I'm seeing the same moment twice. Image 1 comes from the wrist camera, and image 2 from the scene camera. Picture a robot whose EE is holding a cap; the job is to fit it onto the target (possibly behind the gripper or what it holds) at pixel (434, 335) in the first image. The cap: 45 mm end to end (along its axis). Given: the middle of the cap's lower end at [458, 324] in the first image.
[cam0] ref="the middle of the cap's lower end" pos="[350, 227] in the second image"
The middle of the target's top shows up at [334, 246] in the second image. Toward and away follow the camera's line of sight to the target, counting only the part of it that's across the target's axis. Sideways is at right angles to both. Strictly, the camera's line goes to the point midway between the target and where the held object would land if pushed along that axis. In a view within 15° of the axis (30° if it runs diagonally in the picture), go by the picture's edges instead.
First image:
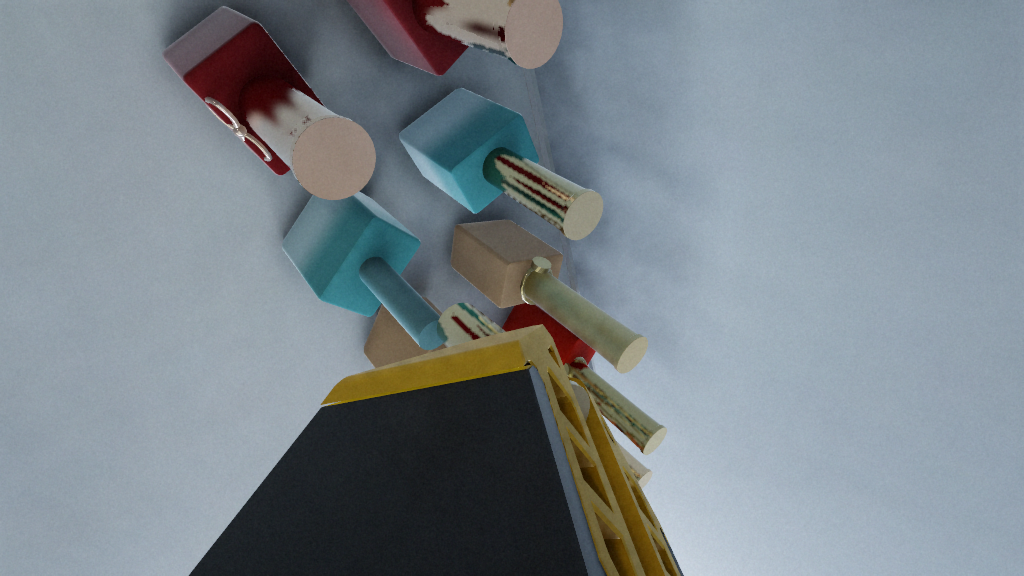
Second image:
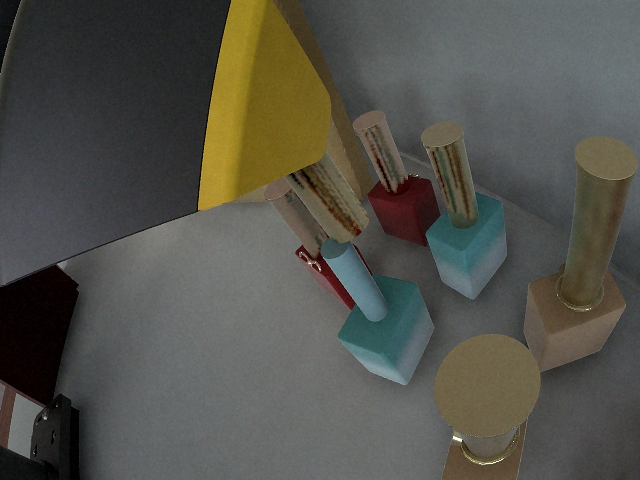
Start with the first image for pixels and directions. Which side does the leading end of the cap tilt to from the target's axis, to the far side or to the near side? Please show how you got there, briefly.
If it were straight, the cap would be seen about 48° from end-on
It's seen about 36° from end-on
Its rear end leans 48 - 36 = 12° to the near side, so its leading end points to the far side
Answer: Far side
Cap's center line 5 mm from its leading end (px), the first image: [467, 332]
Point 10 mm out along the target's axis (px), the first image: [454, 356]
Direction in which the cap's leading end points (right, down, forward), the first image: [-0.52, -0.34, 0.78]
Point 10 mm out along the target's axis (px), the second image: [319, 222]
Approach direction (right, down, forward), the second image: [0.44, 0.64, 0.63]
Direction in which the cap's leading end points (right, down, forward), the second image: [0.54, 0.71, 0.46]
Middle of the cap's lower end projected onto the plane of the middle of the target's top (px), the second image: [352, 232]
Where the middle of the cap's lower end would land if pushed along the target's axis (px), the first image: [454, 320]
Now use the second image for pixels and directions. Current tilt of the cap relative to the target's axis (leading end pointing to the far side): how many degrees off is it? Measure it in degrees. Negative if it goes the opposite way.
-12
